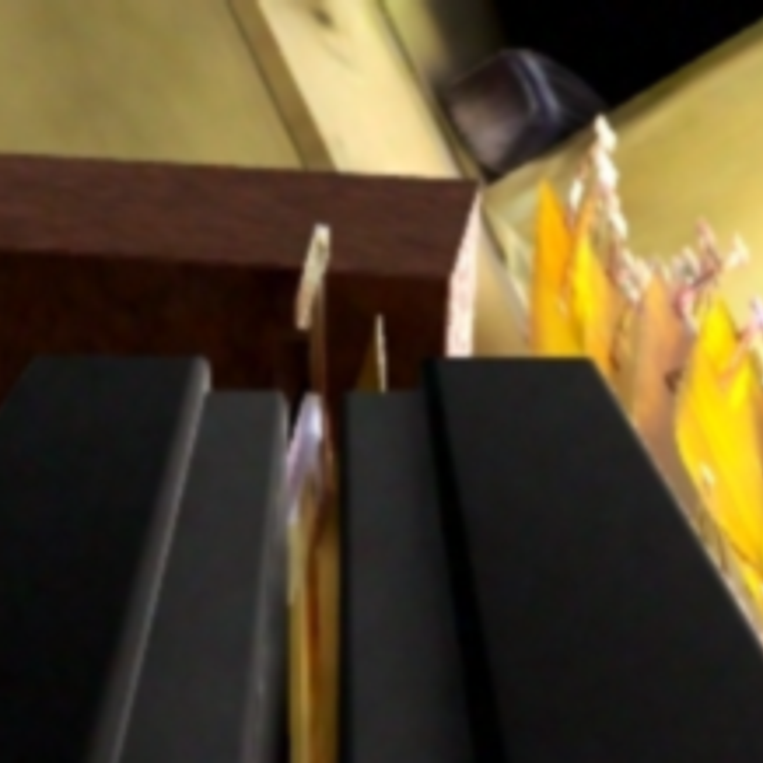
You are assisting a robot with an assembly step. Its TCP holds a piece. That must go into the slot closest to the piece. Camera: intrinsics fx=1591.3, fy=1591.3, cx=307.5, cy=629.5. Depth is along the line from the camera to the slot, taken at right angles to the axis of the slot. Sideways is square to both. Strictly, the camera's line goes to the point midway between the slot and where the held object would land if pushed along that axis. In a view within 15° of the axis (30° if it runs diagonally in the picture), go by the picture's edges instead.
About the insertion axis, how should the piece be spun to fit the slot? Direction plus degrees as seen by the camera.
CCW 14°
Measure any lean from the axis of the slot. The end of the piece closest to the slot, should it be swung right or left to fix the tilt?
It should be swung right.
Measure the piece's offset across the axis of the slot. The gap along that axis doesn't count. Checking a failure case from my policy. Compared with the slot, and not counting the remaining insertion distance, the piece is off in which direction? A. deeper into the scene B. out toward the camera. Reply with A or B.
B
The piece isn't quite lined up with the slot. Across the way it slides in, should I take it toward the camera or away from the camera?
away
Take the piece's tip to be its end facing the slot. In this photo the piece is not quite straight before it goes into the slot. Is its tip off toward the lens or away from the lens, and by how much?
Away from the lens, 5°
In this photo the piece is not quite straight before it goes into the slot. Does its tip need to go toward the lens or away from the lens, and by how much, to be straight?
Toward the lens, 5°
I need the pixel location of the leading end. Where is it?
(312, 263)
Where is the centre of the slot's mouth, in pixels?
(298, 391)
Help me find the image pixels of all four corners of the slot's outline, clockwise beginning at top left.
(276, 339), (319, 342), (319, 441), (278, 438)
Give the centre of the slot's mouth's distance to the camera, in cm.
14.9 cm
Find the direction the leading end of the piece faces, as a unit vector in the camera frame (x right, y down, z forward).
[0.00, -0.55, 0.84]
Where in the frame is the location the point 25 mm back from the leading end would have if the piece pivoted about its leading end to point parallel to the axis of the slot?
(251, 381)
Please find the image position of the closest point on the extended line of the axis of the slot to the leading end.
(296, 396)
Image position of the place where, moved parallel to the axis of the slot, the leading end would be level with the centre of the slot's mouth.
(314, 258)
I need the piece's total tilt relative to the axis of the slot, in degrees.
10
